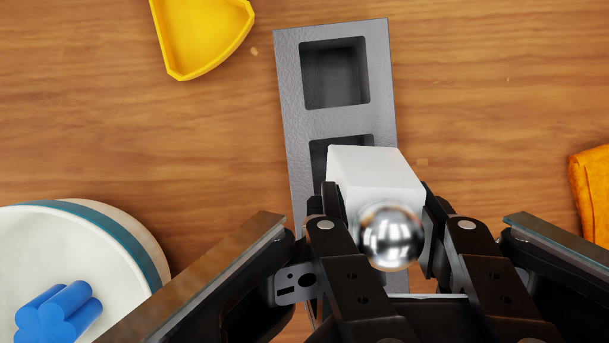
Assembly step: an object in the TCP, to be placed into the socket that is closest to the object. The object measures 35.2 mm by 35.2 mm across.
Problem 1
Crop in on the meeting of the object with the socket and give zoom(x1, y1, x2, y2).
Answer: zoom(270, 90, 440, 260)
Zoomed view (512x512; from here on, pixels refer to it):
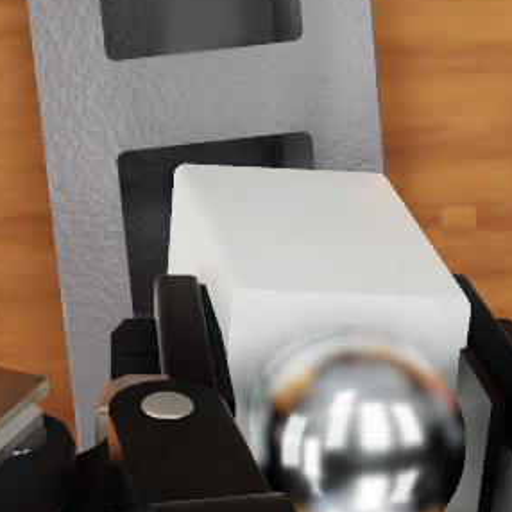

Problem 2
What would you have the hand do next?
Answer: Tilt the object's rear end 7.5° up in the image, pivoting on its leading end. Twist it 9.0° counterclockwise, as seen from its rear end. Move the object 5.8 mm left and 2.8 mm up in the image. Then guide it straight in.

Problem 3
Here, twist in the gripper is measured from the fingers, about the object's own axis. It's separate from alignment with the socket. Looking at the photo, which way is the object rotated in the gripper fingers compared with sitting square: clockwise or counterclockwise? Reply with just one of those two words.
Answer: clockwise

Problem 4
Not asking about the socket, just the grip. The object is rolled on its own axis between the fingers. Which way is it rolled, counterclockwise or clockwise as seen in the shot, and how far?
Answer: Clockwise, 2.5°

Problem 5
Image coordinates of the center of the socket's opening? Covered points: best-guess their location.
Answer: (223, 238)

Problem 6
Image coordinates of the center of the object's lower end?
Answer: (272, 269)

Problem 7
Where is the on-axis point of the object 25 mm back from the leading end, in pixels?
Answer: (295, 315)

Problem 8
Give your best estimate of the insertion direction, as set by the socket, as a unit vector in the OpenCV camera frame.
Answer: [-0.02, -0.13, 0.99]

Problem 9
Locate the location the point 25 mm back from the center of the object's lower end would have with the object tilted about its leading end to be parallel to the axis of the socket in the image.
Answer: (298, 294)

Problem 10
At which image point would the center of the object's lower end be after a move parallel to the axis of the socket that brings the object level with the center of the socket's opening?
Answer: (254, 253)
